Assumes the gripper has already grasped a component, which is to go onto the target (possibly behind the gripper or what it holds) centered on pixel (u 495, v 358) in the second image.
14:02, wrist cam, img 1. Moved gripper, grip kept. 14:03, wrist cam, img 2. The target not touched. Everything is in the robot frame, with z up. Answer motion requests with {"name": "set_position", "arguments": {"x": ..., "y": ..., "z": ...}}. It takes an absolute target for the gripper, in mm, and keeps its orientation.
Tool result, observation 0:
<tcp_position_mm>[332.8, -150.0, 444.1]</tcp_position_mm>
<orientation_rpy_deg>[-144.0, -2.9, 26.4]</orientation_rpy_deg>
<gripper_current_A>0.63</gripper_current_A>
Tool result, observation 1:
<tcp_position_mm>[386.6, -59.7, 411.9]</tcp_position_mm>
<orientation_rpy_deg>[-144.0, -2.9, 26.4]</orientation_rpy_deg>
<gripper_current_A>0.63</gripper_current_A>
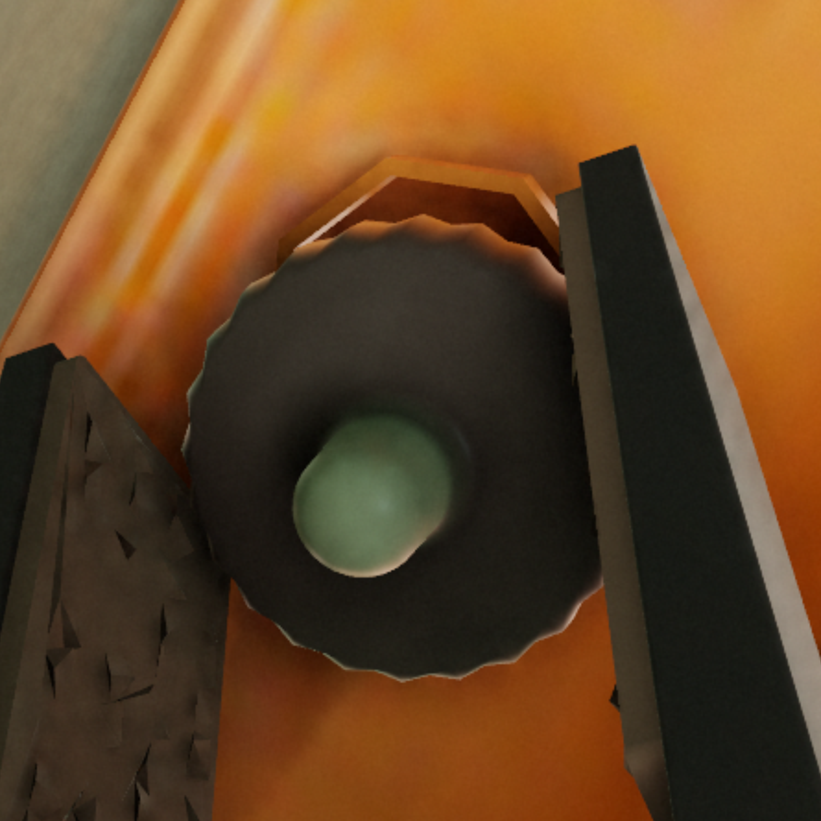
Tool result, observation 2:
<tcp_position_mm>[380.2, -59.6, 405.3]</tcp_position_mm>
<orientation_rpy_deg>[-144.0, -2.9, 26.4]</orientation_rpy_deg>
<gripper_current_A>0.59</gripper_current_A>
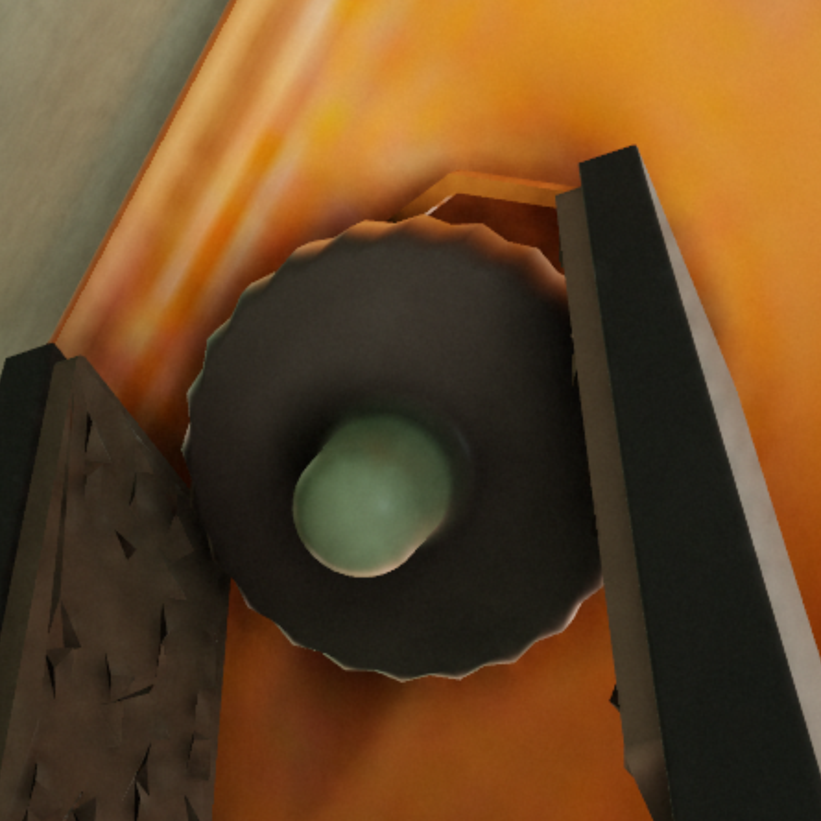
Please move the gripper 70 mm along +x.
{"name": "set_position", "arguments": {"x": 450.2, "y": -59.6, "z": 405.3}}
